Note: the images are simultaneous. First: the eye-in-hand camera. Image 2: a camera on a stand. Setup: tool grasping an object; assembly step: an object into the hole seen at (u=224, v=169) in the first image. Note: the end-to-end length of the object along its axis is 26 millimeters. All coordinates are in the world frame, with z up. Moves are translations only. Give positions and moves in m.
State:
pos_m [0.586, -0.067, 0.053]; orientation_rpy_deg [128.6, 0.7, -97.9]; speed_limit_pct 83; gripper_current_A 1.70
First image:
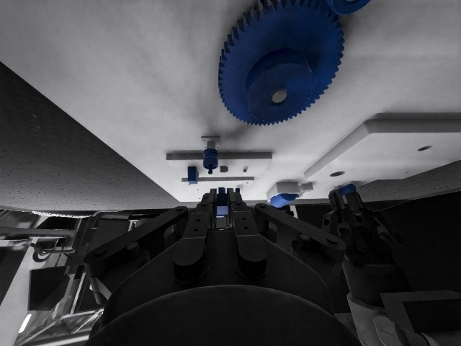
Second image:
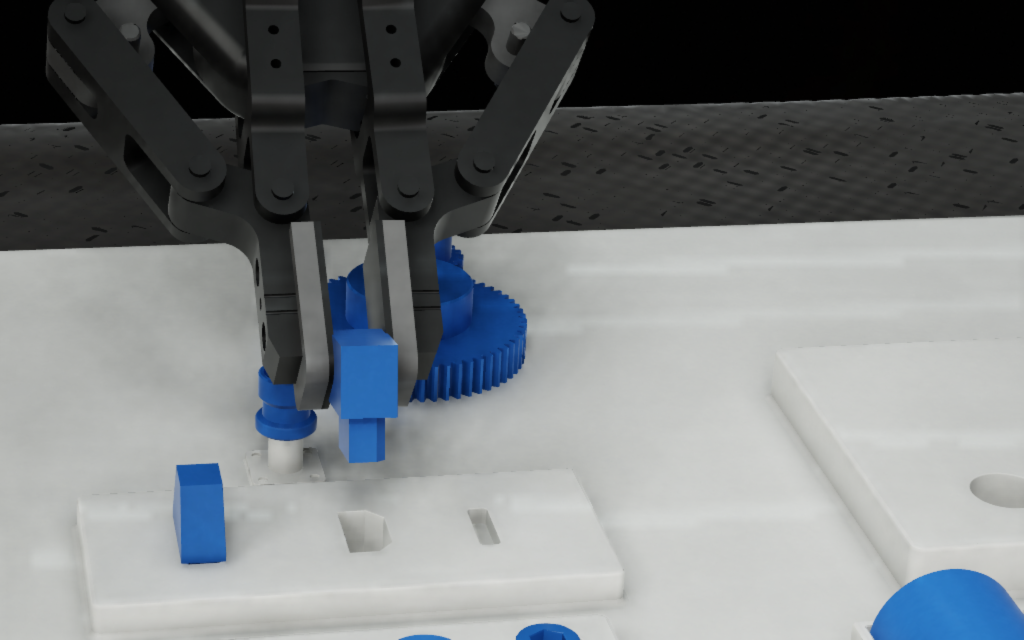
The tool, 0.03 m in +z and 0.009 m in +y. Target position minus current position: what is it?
[0.000, 0.009, 0.030]
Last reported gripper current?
1.70 A
